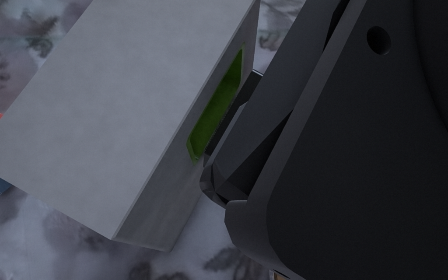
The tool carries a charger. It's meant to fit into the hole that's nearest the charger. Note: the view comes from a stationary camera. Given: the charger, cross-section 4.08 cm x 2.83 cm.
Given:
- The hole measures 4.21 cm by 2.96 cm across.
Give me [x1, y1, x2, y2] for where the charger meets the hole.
[90, 0, 290, 200]
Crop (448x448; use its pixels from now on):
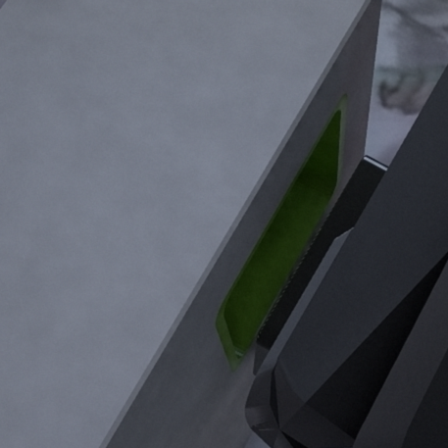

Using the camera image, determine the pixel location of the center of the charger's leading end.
[305, 267]

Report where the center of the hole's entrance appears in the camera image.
[287, 239]

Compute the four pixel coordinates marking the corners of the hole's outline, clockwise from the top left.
[341, 101], [336, 187], [238, 363], [221, 309]

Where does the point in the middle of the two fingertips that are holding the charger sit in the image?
[401, 333]

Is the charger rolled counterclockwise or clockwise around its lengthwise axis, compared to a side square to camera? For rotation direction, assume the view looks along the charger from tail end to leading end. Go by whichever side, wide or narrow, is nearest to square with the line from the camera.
clockwise

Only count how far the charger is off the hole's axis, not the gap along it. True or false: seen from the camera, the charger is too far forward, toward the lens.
False

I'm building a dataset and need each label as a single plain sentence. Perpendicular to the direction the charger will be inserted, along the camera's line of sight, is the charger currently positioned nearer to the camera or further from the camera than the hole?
It is positioned further from the camera.

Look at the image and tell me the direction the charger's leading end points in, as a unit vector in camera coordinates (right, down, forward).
[-0.88, -0.48, 0.07]

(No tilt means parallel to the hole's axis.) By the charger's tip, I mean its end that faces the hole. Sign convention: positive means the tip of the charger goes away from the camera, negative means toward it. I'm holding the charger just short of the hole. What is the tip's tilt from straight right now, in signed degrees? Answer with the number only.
-5.2

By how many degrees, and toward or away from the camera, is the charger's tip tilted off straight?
5.2 degrees, toward the camera.

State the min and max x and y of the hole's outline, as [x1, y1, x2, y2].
[221, 101, 341, 363]

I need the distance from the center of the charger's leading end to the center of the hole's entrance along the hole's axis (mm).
4

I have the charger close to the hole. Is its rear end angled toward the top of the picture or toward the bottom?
Bottom

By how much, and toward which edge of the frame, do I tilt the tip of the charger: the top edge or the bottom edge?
3.5° toward the bottom edge

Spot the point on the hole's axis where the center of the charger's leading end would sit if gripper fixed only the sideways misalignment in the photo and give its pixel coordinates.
[306, 248]

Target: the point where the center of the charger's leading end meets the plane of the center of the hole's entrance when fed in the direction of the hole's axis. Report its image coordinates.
[287, 259]
